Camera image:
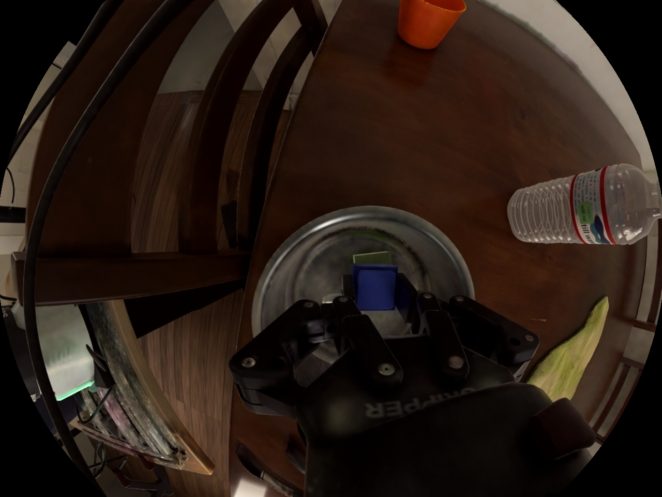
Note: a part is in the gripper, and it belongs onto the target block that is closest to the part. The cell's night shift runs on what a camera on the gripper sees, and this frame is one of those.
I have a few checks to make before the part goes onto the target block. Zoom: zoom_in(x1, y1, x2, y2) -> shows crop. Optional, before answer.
zoom_in(310, 250, 410, 350)
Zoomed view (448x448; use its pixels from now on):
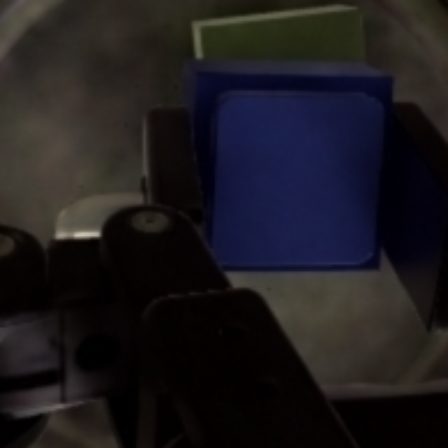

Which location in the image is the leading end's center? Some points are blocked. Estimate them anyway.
[269, 151]

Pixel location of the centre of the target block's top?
[289, 100]

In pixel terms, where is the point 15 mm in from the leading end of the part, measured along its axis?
[287, 169]

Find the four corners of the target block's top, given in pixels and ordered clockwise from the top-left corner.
[198, 26], [362, 7], [375, 171], [214, 192]

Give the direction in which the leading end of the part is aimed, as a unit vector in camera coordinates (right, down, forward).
[-0.02, -0.04, 1.00]

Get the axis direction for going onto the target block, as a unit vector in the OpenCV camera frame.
[0.02, -0.04, 1.00]

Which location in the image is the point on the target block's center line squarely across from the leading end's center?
[306, 115]

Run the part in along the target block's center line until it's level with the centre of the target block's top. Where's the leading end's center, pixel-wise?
[256, 133]

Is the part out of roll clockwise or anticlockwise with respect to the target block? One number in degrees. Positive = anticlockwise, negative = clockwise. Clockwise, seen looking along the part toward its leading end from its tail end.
-8

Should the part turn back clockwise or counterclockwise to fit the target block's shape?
counterclockwise

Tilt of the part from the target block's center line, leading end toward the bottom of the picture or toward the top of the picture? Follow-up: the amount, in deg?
0 deg

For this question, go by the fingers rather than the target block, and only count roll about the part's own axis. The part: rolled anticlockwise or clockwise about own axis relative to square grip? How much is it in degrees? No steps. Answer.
1 deg clockwise

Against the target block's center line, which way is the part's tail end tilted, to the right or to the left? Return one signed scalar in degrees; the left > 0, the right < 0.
-2

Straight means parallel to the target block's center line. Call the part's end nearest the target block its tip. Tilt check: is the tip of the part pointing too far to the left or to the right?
left

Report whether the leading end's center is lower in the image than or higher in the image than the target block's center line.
lower
